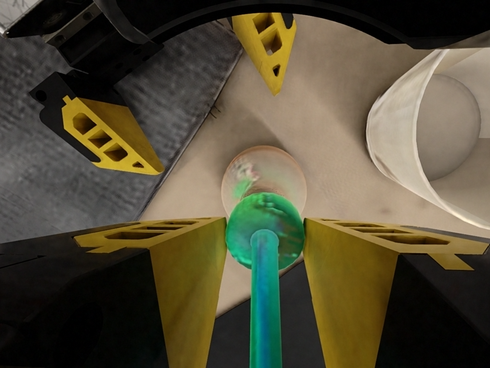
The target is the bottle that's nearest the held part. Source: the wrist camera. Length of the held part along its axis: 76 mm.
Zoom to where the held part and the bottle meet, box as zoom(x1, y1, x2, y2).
zoom(160, 120, 390, 350)
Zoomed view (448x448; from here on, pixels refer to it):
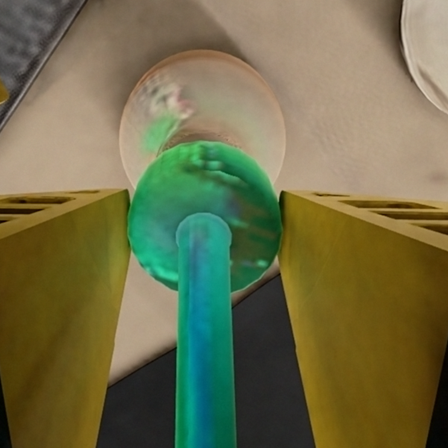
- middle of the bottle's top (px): [202, 176]
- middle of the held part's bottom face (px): [204, 206]
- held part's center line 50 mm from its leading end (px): [200, 401]
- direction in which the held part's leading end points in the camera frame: [0.09, -0.30, 0.95]
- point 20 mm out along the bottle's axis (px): [202, 199]
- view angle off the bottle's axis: 16 degrees
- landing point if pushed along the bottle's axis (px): [203, 175]
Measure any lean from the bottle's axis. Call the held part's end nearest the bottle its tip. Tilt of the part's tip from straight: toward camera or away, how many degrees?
Toward, 8°
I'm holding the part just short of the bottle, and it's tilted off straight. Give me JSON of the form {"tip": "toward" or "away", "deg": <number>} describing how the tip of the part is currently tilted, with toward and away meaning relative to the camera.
{"tip": "toward", "deg": 8}
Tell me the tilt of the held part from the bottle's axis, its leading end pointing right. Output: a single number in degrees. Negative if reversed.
1
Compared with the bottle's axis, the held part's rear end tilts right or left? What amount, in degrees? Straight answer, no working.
left, 1 degree
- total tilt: 8 degrees
